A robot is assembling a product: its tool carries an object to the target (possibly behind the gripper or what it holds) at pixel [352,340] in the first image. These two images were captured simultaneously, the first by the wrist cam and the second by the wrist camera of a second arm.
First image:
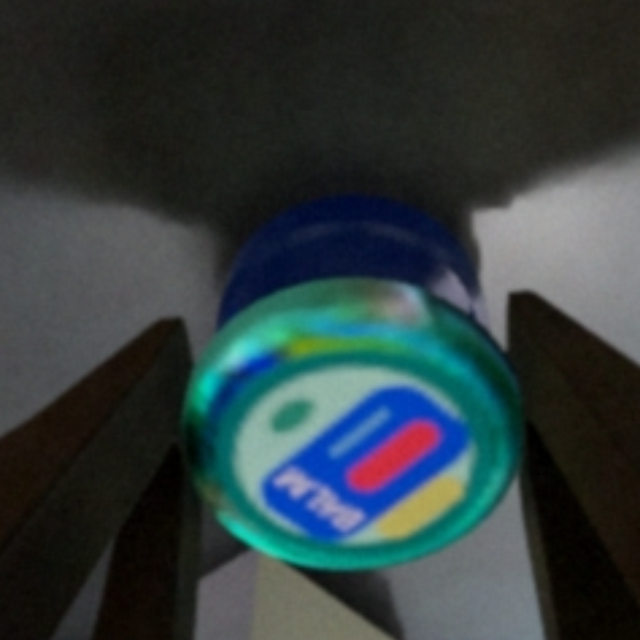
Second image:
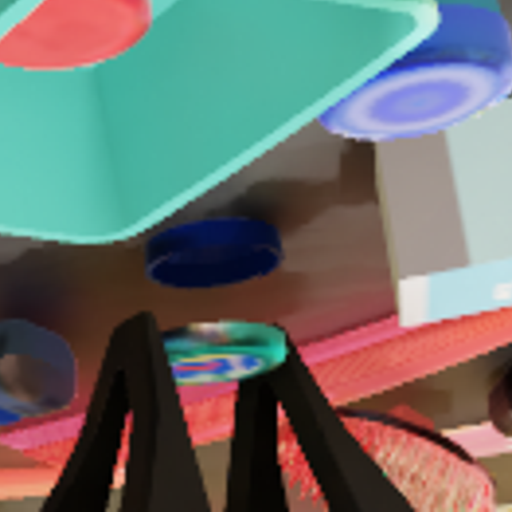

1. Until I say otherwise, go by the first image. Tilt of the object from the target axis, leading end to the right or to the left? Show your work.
Leading end at (353, 419)
10 mm back along its center line: (354, 482)
If it were straight, that would be at (351, 483)
The difference has a component of 2.7 px to the right
At about 9.9 px/mm, that's 2.7 / 9.9 = 0.3 mm
Its tail end leans asin(0.3 / 10) = 2° that way, so its leading end points to the left
Answer: Left
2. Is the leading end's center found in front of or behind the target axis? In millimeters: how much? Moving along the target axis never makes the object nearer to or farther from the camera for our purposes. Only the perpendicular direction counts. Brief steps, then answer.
The first image: leading end at (353, 419), target at (352, 340)
The second image: leading end at (210, 343), target at (214, 267)
Let g be the gap along the axis, d the offset away from the first image's camera, and s the offset to the right in the first image
s ≈ 0.3 mm
In the first image it looks 8.6 mm out along the axis: 0.59 g + 0.81 d = 8.6
In the second image it looks 20.1 mm out along the axis: 0.95 g - 0.25 d - 0.21 s = 20.1
Solving: g = 20.2 mm, d = -4.1 mm
Answer: In front, 4.1 mm
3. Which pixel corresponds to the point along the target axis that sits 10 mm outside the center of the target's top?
(351, 390)
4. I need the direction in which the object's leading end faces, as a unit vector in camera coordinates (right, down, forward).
[-0.02, -0.53, 0.85]
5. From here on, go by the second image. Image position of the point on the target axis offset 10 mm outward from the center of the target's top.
(218, 302)
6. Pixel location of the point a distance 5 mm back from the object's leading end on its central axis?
(211, 361)
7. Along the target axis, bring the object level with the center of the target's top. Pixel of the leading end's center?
(203, 272)
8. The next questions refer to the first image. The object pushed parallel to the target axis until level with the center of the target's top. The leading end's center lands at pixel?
(356, 313)
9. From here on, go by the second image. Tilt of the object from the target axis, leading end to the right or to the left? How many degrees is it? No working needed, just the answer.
Right, 2°
